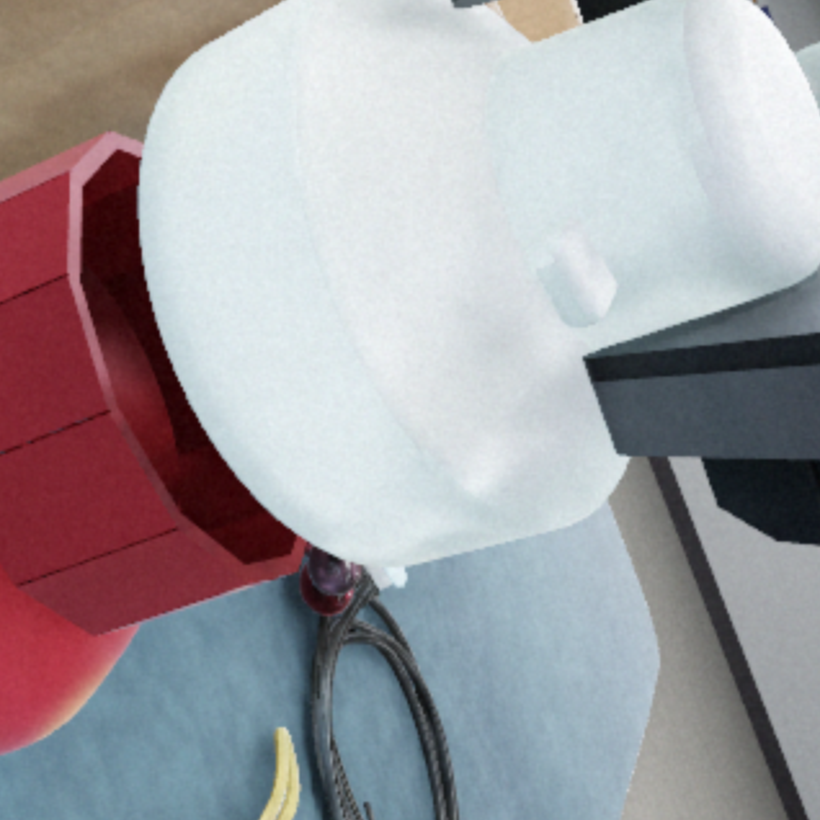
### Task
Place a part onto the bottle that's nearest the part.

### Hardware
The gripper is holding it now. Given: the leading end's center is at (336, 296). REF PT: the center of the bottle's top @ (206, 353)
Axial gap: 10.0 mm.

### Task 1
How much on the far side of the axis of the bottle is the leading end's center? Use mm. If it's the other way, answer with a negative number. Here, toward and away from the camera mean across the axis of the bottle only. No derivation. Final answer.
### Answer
4

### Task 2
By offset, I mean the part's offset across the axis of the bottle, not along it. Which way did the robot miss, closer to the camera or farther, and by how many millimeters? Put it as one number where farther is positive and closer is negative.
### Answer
+4 mm

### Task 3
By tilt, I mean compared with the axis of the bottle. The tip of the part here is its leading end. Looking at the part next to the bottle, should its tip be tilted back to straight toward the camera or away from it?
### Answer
Its tip should be tilted back toward the camera.

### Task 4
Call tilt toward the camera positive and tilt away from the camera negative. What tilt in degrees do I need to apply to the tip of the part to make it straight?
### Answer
+16°
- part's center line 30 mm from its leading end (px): (697, 152)
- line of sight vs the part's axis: 56 deg
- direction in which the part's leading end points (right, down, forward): [-0.76, 0.28, 0.58]
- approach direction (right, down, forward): [-0.88, 0.34, 0.33]
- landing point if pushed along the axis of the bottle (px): (223, 341)
